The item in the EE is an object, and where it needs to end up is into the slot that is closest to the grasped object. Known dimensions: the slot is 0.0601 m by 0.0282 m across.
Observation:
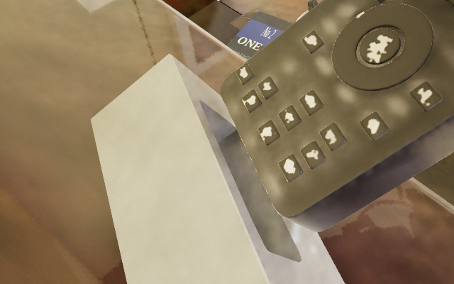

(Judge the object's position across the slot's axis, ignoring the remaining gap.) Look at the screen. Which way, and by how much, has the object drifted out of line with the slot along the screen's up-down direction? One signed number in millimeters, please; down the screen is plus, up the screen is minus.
-2.7 mm
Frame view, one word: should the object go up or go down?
down
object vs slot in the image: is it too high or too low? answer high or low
high
